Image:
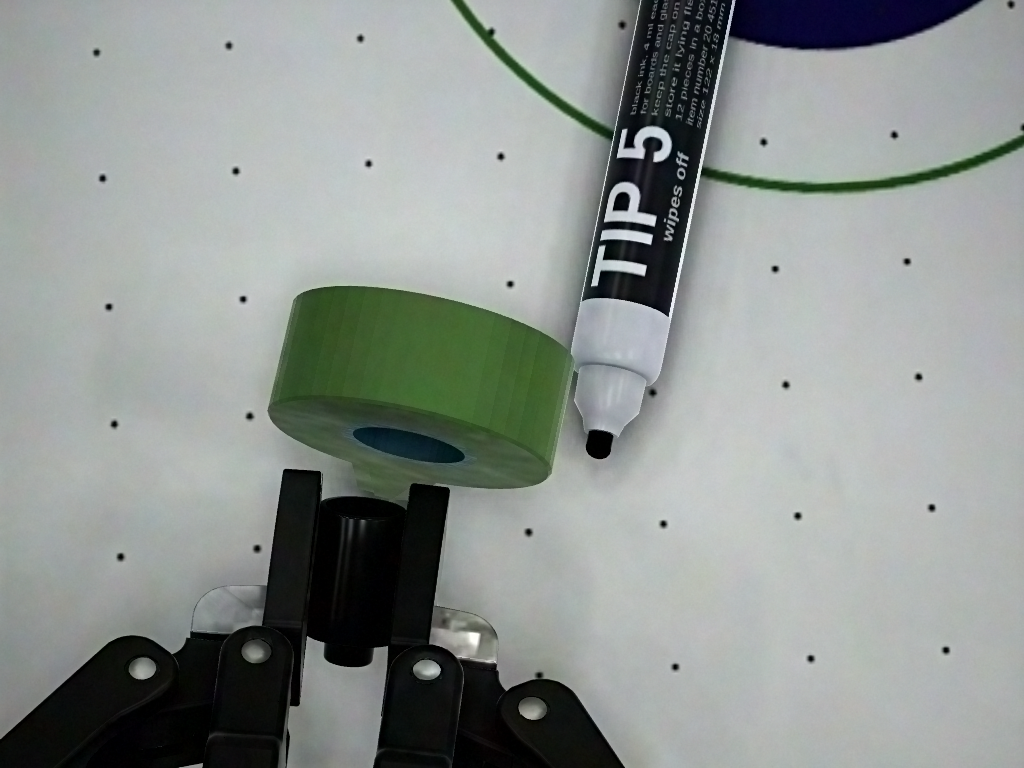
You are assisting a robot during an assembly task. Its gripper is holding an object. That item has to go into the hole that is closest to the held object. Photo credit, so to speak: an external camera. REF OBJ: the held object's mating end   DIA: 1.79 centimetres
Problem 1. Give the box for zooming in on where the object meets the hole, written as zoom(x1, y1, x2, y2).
zoom(210, 388, 590, 768)
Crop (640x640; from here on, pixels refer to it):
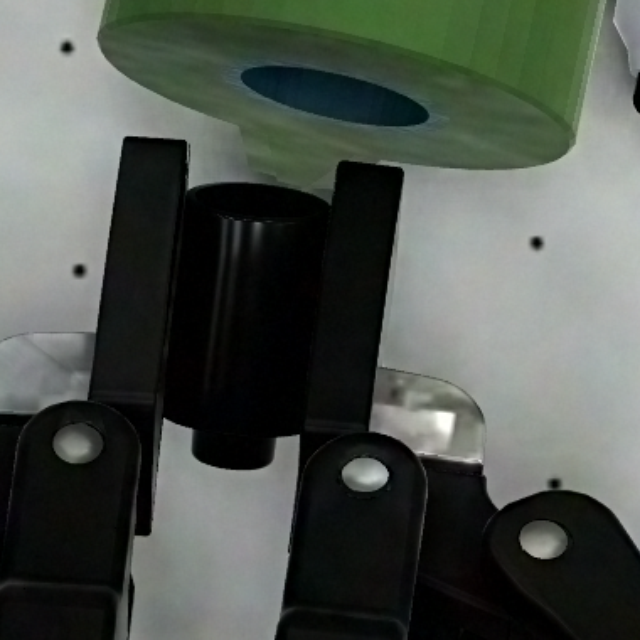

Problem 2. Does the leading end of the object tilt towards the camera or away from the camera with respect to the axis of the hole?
Towards

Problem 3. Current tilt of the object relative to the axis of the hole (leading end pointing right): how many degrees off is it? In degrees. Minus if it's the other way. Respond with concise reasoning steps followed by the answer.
Leading end at (258,200)
20 mm back along its center line: (239,385)
If it were straight, that would be at (216,386)
The difference has a component of 22.1 px right
At about 9.65 px/mm, that's 22.1 / 9.65 = 2.3 mm
Its back end leans asin(2.3 / 20) = 7° that way, so its leading end points left
Final answer: -7

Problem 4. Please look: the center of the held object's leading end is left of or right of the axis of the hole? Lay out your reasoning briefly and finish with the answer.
Leading end at (258,200), hole at (334,96)
Gap along the axis ≈ 13.0 mm
Pushed straight in, it lands at (285,82)
Its miss has a component of 51.3 px left
Scale that way ≈ 9.58 px/mm
Offset = 51.3 / 9.58 = 5.4 mm
Final answer: Left

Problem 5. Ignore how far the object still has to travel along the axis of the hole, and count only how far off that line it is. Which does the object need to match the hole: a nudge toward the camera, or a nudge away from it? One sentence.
It needs a nudge away from the camera.

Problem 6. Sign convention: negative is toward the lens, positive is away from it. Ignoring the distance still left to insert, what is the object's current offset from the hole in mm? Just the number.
-1.3

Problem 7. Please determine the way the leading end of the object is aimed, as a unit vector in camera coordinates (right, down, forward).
[0.11, -0.97, -0.21]

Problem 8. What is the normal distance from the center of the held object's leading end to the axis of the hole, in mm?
5.5
